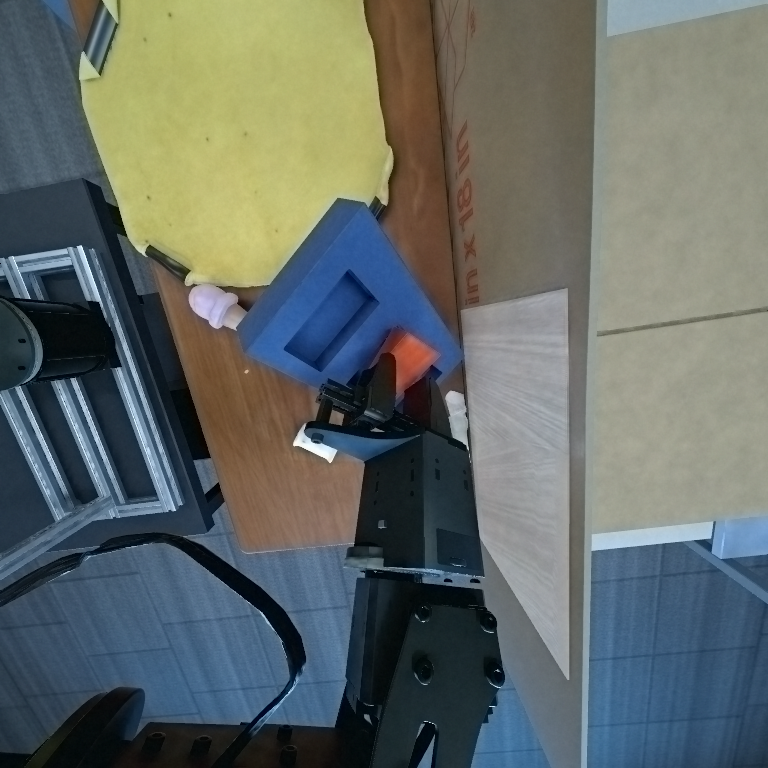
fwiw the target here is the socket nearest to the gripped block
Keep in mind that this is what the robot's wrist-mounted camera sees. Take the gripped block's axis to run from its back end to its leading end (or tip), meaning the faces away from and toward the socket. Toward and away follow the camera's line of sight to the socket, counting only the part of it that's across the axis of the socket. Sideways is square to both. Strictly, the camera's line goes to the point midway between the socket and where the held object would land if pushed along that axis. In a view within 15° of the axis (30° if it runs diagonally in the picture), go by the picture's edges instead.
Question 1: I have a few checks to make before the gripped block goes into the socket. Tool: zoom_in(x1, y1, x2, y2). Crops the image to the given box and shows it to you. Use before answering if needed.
zoom_in(280, 290, 440, 450)
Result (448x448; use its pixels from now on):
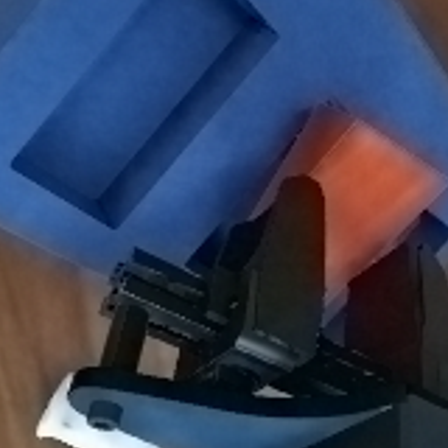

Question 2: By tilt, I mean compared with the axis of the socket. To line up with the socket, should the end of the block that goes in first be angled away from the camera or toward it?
toward

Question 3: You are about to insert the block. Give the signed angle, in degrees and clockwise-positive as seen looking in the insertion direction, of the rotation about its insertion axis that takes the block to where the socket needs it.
+10°
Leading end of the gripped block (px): (305, 223)
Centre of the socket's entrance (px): (288, 208)
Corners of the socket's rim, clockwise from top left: (332, 93), (386, 154), (250, 306), (181, 267)
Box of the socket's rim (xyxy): [181, 93, 386, 306]
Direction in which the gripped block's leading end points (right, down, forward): [-0.28, -0.36, 0.89]
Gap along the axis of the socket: 8.2 mm
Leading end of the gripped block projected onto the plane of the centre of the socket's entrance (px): (289, 208)
